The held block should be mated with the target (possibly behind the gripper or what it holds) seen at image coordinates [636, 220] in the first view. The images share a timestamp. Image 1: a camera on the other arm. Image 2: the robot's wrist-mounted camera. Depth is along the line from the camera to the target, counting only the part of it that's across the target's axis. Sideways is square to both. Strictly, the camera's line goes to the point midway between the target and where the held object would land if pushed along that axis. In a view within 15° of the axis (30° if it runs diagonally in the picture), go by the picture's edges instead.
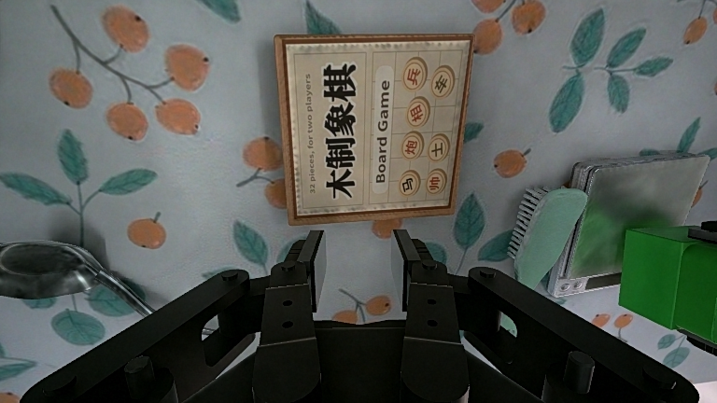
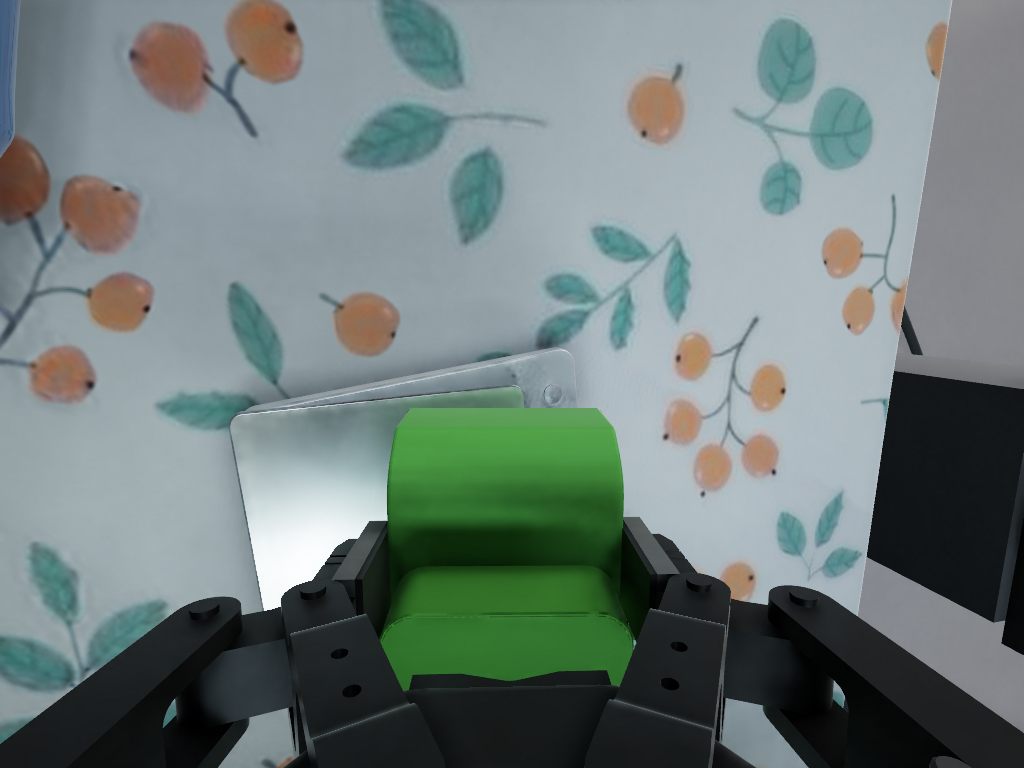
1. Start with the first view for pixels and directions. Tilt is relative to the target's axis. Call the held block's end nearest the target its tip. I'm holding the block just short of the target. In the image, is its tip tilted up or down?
Down
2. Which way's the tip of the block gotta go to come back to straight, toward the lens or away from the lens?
Toward
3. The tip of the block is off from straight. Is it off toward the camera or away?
away
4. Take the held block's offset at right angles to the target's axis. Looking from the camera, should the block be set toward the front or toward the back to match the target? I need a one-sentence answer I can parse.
It should be set toward the front.
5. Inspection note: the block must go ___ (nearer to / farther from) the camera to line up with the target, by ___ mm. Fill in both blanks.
Nearer to, 28.2 mm
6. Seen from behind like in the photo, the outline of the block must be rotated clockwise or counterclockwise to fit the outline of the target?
counterclockwise
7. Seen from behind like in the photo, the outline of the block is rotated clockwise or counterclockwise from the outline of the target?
clockwise
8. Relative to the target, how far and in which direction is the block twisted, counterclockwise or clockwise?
It's twisted 5° clockwise.
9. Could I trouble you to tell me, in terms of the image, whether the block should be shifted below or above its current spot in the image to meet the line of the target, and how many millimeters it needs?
Above, 23.4 mm
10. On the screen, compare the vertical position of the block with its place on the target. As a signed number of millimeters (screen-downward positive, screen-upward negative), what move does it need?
-23.4 mm
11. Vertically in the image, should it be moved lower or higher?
Higher
